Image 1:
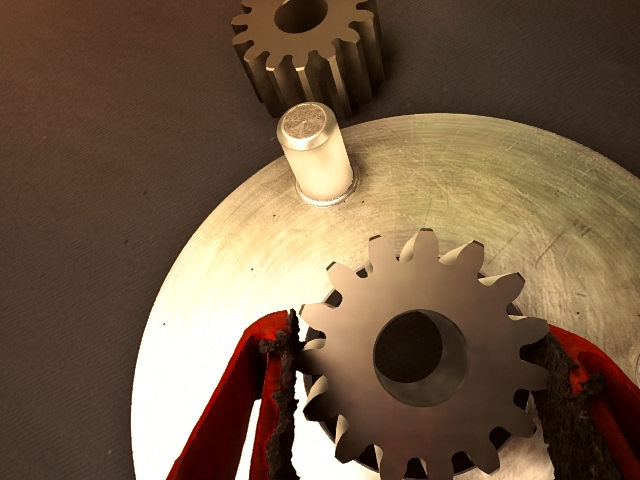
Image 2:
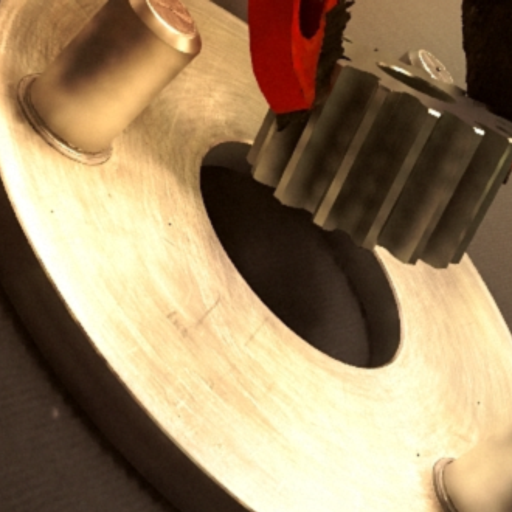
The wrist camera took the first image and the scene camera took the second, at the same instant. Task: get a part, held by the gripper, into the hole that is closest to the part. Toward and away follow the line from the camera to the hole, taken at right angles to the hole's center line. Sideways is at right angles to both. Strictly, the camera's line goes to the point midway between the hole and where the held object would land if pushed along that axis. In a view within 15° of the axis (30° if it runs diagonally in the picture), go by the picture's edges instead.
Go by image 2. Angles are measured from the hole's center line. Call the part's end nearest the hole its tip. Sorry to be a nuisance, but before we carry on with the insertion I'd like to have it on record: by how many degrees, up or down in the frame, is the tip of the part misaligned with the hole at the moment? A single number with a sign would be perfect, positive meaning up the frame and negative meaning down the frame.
-22.7°

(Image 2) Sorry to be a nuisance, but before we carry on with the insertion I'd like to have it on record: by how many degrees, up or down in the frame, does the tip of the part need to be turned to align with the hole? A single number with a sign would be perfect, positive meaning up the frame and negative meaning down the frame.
+22.7°

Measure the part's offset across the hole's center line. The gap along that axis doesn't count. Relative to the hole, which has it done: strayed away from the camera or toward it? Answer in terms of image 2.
away

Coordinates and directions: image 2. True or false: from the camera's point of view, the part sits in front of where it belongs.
False

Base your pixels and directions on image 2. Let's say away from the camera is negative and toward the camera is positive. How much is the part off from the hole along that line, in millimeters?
-1.3 mm
